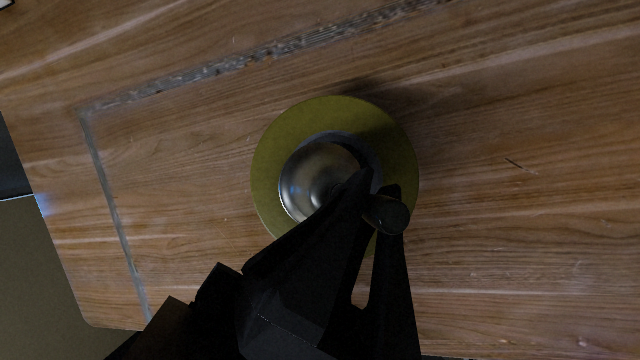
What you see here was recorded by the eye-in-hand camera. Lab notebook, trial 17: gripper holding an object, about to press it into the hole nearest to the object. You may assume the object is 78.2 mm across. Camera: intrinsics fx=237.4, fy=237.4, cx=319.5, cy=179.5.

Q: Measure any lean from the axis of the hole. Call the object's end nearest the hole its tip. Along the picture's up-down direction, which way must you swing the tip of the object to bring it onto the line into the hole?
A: Downward
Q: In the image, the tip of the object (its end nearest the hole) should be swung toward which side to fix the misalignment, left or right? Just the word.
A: right
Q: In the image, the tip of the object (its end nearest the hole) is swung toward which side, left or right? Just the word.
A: left
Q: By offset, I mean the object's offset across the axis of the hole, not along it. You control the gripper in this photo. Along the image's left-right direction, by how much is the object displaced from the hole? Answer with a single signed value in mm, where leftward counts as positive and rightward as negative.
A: +10.4 mm
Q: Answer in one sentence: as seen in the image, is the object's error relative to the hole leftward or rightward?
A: Its error is leftward.
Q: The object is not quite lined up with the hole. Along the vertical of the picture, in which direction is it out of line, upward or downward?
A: Downward
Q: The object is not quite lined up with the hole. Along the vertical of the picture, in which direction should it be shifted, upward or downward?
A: Upward
